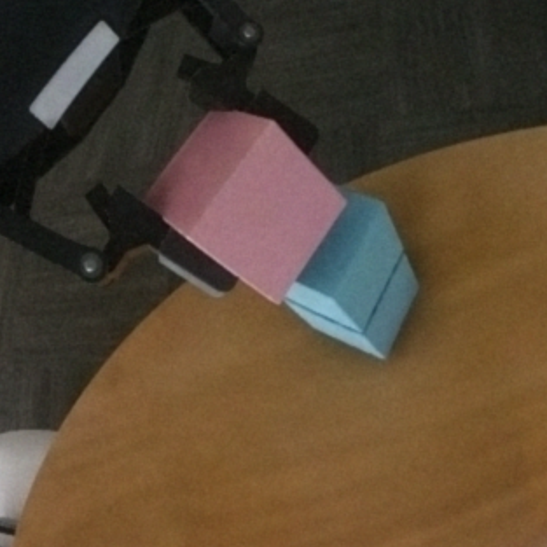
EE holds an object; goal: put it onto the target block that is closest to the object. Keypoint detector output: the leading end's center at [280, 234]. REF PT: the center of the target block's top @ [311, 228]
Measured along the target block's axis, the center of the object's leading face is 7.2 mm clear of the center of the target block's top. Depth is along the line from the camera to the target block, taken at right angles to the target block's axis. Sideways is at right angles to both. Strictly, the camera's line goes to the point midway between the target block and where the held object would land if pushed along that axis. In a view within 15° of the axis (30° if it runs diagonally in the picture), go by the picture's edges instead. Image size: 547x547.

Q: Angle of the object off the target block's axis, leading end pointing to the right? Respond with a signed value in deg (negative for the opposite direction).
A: 9
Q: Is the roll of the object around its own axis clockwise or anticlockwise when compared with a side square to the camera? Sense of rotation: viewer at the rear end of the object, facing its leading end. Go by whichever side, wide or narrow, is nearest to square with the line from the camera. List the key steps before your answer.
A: Across its leading end, its midline runs from [248, 284] to [313, 187]
Square to the camera, that would run from [244, 280] to [317, 189]
So it's rolled about 8° anticlockwise
Final answer: anticlockwise
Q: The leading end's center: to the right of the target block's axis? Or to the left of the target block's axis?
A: left
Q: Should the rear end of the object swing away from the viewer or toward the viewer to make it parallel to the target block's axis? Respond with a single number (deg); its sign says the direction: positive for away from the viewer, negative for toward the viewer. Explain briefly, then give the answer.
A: If it were straight, the object would be seen about 35° from end-on
It's seen about 54° from end-on
Its rear end leans 54 - 35 = 19° away from the viewer, so its leading end points toward the viewer
Final answer: -19
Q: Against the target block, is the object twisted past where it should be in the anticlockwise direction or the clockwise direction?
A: clockwise
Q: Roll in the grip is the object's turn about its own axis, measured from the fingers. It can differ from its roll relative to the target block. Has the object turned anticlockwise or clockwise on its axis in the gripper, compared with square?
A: clockwise
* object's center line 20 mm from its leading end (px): [229, 189]
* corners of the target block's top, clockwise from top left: [295, 166], [385, 200], [331, 300], [240, 256]
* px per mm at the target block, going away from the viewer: 3.2
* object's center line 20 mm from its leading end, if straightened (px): [249, 194]
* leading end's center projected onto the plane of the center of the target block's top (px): [290, 247]
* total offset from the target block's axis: 7.4 mm
